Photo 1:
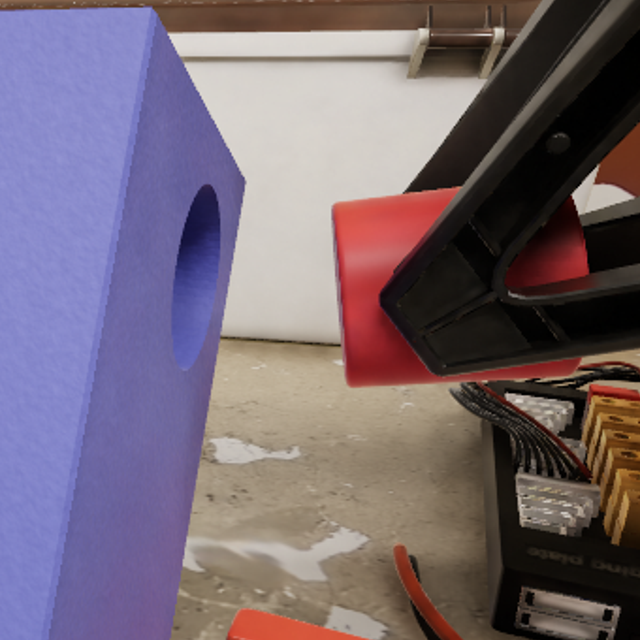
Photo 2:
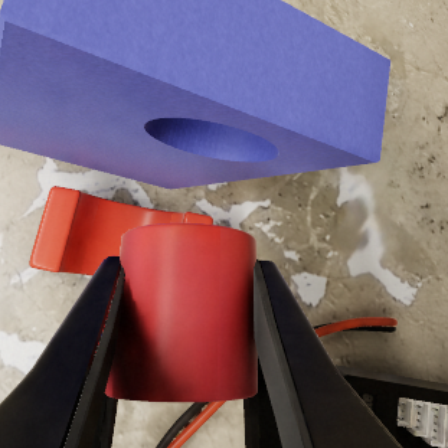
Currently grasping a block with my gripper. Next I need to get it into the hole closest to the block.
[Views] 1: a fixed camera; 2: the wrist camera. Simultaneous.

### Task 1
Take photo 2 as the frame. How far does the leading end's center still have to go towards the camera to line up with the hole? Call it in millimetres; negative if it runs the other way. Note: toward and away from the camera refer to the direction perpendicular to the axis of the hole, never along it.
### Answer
0.2

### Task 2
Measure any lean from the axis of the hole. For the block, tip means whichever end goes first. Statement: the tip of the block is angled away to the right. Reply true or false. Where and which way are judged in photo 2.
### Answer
false

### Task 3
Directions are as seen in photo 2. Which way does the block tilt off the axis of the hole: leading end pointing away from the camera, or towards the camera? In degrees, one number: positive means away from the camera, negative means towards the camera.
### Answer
10.1

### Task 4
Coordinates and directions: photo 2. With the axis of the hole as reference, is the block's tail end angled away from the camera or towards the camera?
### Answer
towards
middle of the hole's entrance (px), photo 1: [197, 278]
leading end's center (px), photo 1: [338, 295]
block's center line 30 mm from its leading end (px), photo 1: [559, 276]
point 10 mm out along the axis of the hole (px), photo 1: [258, 284]
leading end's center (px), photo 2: [190, 238]
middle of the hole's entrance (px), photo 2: [211, 142]
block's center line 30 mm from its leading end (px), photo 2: [182, 391]
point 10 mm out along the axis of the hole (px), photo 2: [203, 184]
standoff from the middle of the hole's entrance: 22.5 mm
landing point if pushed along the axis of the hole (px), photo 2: [209, 142]
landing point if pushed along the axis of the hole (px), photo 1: [197, 280]

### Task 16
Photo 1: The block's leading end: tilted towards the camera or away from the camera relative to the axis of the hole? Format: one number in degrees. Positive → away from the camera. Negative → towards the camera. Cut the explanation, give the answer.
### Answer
-6.0

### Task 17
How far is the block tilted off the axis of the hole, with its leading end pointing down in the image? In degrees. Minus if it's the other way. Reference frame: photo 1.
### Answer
11.9

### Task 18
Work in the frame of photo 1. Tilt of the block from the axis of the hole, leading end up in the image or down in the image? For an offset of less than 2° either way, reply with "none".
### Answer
down
